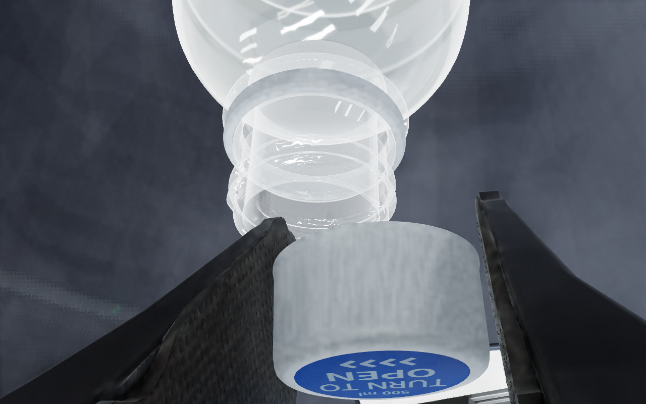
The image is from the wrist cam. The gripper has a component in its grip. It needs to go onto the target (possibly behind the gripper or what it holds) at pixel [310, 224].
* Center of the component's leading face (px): x=375, y=269
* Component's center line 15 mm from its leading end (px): x=380, y=366
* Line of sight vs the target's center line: 56 degrees
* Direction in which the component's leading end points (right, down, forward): [-0.01, -0.86, 0.50]
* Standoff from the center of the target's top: 7.6 mm
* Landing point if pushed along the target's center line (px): x=374, y=227

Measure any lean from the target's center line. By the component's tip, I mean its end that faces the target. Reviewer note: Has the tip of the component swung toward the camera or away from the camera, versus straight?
The tip has swung 5° toward the camera.

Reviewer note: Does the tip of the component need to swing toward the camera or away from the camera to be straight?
The tip needs to swing 5° away from the camera.

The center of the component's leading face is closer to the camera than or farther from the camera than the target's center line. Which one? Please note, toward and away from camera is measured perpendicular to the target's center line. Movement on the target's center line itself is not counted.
Farther

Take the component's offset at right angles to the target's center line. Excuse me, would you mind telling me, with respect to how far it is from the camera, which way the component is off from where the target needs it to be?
Too far from the camera

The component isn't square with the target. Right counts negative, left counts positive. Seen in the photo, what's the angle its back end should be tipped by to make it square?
2°

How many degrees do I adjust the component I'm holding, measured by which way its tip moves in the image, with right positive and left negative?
2°
